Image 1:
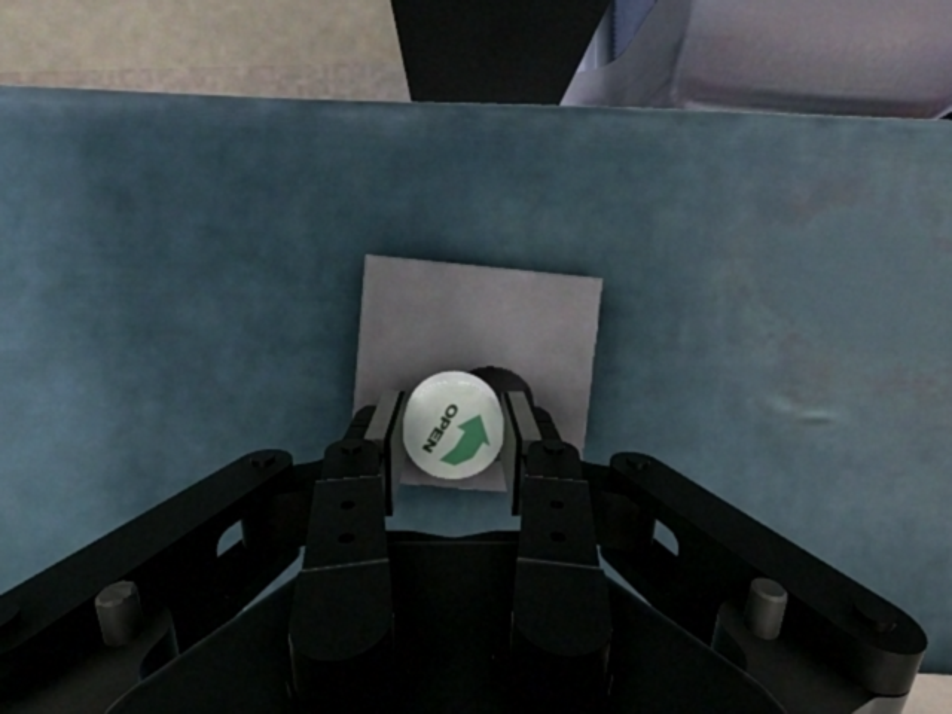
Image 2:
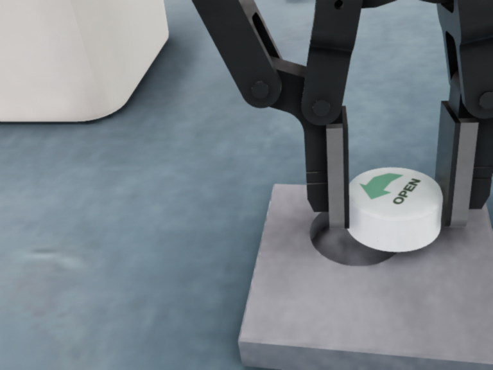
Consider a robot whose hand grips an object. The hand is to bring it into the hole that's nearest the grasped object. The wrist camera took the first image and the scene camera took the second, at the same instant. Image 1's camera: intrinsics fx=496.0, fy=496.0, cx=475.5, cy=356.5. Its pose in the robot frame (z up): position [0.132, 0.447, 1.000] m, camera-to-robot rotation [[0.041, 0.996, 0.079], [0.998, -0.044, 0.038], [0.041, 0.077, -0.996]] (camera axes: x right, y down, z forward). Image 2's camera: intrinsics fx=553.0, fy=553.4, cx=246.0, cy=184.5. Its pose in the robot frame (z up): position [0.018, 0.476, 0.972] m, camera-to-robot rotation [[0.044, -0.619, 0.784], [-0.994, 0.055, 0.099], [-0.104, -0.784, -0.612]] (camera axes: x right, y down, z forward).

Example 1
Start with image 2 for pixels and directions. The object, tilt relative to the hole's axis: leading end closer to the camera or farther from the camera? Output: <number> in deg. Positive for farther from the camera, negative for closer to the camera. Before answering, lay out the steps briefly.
Leading end at [392, 223]
10 mm back along its center line: [393, 199]
If it were straight, that would be at [393, 201]
The difference has a component of 1.9 px farther from the camera
At about 1.88 px/mm, that's 1.9 / 1.88 = 1.0 mm
Its back end leans asin(1.0 / 10) = 6° that way, so its leading end points closer to the camera
Answer: -6
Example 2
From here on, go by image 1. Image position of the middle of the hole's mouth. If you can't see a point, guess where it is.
[490, 414]
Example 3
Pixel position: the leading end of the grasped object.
[453, 418]
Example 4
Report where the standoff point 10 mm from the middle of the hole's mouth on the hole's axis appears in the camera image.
[492, 420]
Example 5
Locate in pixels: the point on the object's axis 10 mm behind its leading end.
[453, 427]
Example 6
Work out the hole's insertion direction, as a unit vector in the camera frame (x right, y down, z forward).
[-0.04, -0.08, 1.00]
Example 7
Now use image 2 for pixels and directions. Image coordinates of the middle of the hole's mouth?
[356, 232]
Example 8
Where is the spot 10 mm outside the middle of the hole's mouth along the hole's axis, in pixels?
[356, 211]
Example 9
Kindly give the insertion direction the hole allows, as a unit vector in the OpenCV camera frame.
[0.10, 0.78, 0.61]
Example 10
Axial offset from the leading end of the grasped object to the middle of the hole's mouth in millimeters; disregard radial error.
3.7 mm
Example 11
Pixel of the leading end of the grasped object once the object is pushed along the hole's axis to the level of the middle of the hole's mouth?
[391, 230]
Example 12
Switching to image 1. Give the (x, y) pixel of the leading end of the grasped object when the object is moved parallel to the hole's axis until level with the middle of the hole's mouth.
[453, 416]
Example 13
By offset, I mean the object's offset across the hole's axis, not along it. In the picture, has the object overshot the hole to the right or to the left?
It has overshot to the left.
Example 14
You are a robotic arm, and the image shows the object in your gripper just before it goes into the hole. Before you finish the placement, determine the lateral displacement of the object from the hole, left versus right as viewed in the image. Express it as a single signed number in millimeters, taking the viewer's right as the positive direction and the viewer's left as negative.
-12.5 mm
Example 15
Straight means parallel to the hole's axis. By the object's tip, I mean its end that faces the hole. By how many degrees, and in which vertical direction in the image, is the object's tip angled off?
6° up
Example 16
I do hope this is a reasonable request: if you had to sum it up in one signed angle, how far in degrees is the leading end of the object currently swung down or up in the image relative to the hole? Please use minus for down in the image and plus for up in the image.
+6°
